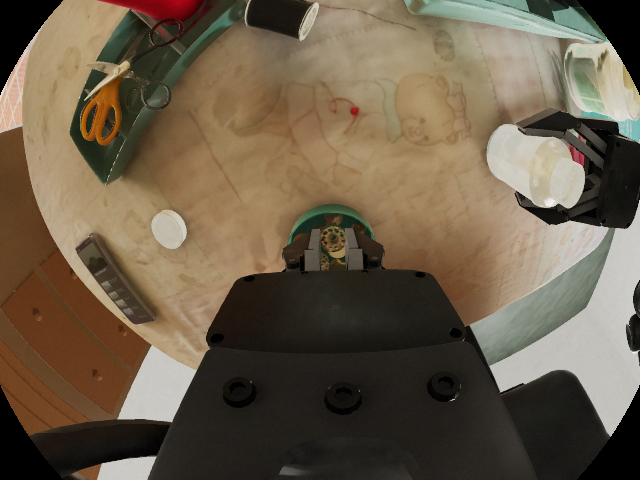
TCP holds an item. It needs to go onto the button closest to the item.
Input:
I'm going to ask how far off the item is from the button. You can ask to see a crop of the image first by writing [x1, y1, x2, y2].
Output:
[280, 170, 380, 270]
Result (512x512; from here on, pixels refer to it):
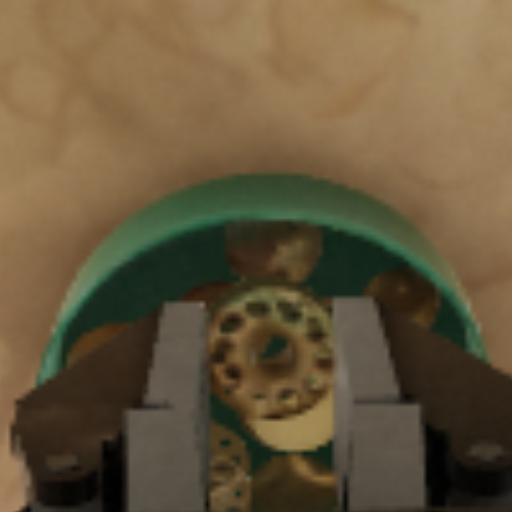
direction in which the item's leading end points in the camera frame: [0.04, -0.26, 0.96]
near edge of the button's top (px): (269, 201)
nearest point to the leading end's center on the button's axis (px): (281, 341)
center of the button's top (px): (273, 247)
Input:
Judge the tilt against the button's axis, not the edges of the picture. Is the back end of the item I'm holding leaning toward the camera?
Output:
Yes.
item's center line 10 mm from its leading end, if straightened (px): (270, 371)
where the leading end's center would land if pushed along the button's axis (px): (261, 244)
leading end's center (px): (268, 338)
